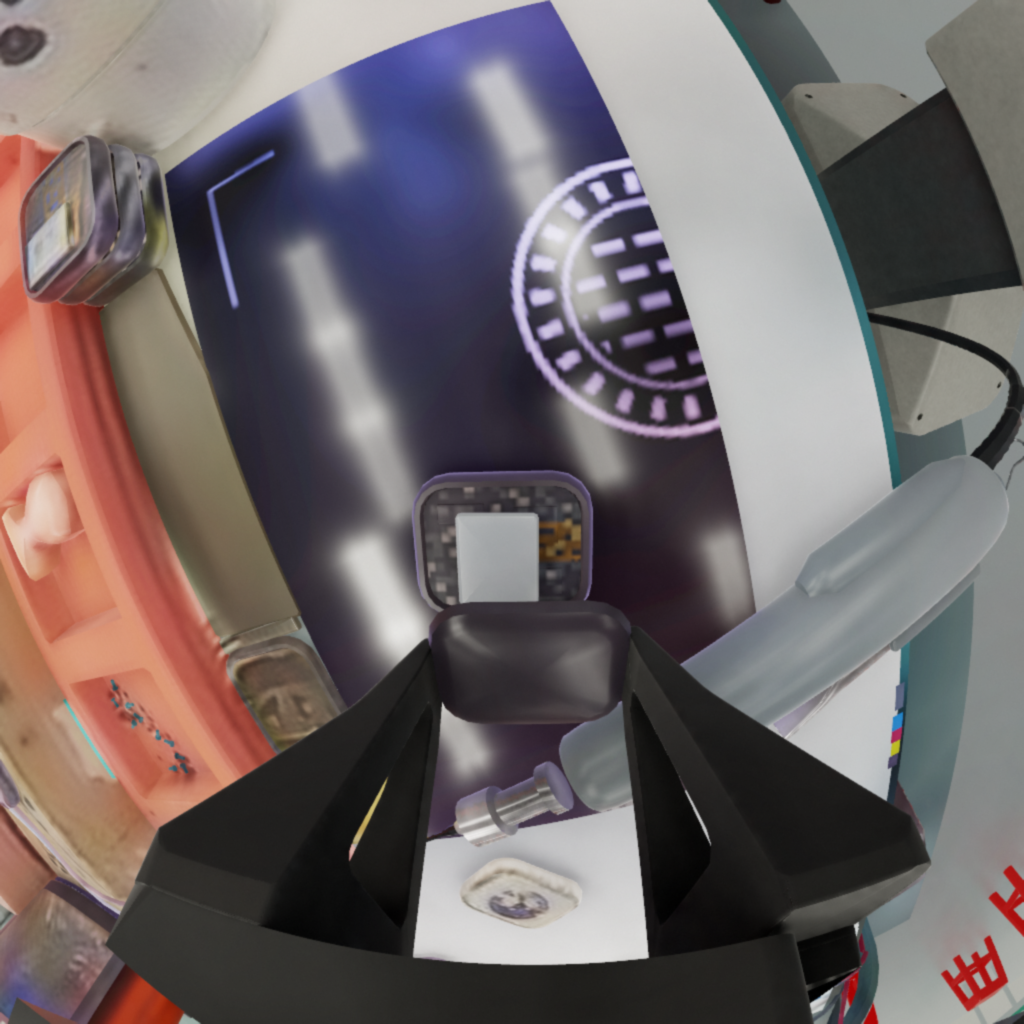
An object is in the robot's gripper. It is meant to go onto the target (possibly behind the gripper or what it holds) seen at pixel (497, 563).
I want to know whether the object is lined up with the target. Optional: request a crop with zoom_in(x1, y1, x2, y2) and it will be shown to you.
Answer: zoom_in(330, 420, 730, 820)
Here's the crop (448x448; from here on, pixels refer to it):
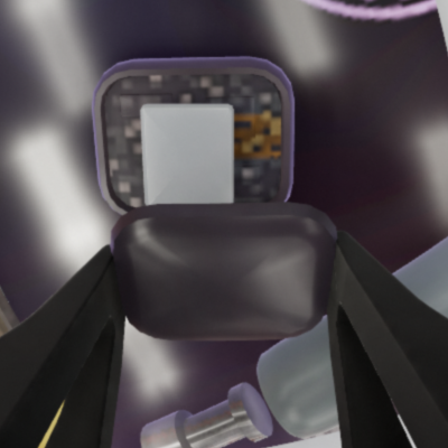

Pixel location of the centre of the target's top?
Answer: (187, 160)

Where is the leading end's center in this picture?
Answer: (224, 273)

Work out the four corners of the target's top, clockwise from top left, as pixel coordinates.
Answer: (138, 106), (234, 106), (233, 211), (143, 210)

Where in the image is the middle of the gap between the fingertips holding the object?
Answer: (224, 261)

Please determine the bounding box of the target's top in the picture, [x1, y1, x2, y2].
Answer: [138, 106, 234, 211]

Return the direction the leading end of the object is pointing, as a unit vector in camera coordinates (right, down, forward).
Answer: [0.03, -0.45, 0.89]

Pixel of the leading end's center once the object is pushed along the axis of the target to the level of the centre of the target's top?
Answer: (226, 230)

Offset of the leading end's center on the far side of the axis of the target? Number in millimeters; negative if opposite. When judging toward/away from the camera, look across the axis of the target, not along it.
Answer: 15.7

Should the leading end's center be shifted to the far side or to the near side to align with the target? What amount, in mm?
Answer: near side, 15.7 mm

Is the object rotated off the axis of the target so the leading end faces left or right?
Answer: left

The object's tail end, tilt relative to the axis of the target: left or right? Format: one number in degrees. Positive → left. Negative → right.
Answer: -3

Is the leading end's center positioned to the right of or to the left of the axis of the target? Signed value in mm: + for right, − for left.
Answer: 10.6

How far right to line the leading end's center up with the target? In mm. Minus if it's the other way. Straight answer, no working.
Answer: -10.6

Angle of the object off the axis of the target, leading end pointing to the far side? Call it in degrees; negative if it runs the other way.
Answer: -13

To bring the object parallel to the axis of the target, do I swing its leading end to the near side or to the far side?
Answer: far side
